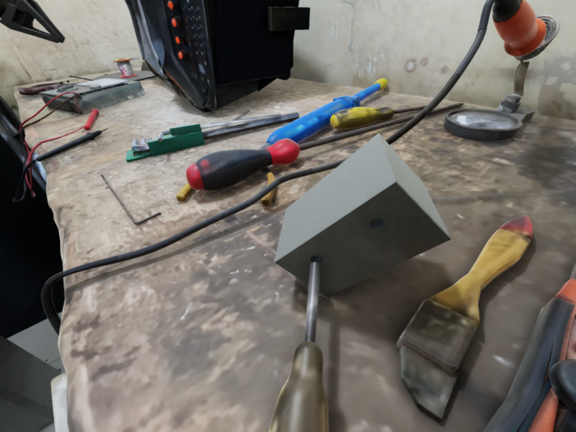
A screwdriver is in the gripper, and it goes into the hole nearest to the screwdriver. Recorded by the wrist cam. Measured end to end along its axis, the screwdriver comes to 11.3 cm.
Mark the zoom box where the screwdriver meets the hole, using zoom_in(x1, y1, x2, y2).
zoom_in(280, 230, 380, 330)
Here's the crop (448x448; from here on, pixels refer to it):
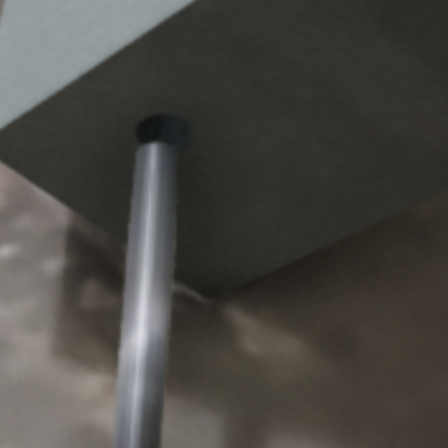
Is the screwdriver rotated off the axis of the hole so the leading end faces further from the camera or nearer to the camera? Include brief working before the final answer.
Leading end at [157, 148]
20 mm back along its center line: [147, 320]
If it were straight, that would be at [146, 311]
The difference has a component of 9.4 px further from the camera
At about 5.83 px/mm, that's 9.4 / 5.83 = 1.6 mm
Its tail end leans asin(1.6 / 20) = 5° that way, so its leading end points nearer to the camera
Answer: Nearer
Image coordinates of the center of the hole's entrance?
[164, 133]
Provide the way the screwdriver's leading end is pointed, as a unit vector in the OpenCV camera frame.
[0.12, -0.70, 0.71]
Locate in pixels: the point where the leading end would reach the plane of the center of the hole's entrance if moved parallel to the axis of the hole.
[158, 129]
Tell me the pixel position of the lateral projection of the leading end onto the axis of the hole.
[163, 152]
